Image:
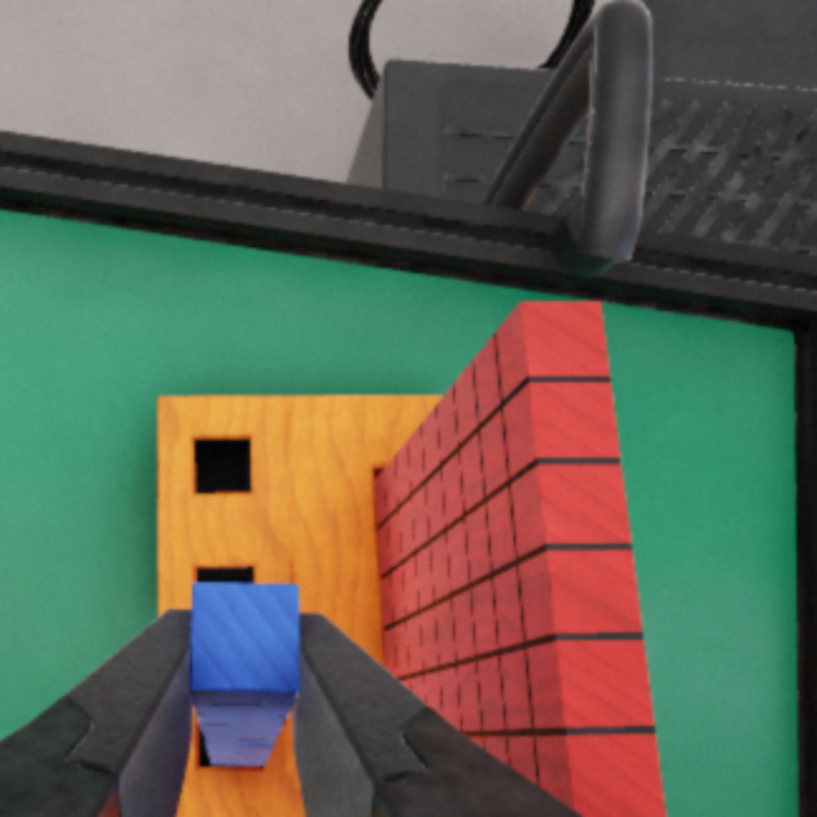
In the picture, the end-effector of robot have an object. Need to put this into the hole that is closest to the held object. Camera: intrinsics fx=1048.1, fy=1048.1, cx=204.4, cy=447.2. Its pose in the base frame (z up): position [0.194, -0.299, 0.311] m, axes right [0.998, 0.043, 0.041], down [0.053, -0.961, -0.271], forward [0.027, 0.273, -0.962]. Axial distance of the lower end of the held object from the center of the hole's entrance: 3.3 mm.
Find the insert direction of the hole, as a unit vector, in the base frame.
[0.00, 0.00, -1.00]
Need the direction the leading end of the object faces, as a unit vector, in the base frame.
[0.07, -0.08, -0.99]
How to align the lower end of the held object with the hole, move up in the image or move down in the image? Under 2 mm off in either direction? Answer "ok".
ok
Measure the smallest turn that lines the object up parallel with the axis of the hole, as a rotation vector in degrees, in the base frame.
[5, 4, 0]
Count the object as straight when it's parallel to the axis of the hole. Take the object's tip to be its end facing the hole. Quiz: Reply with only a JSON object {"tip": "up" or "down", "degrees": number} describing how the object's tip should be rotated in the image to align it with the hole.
{"tip": "up", "degrees": 5}
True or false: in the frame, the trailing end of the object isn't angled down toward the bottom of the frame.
True
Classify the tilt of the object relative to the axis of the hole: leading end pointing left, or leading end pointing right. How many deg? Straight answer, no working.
right, 4°
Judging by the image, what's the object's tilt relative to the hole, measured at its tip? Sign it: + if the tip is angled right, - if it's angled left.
4°
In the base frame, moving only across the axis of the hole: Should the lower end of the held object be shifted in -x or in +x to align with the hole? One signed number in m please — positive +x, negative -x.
-0.0021
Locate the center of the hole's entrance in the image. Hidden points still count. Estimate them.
(229,735)
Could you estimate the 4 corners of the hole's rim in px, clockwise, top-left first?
(196,703), (260,702), (261,768), (197,769)
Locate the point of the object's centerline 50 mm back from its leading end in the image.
(239,714)
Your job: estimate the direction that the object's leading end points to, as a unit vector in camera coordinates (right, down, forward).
[0.02, 0.35, 0.94]
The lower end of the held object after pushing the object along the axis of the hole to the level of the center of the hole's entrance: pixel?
(237,736)
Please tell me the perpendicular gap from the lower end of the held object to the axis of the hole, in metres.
0.0021 m
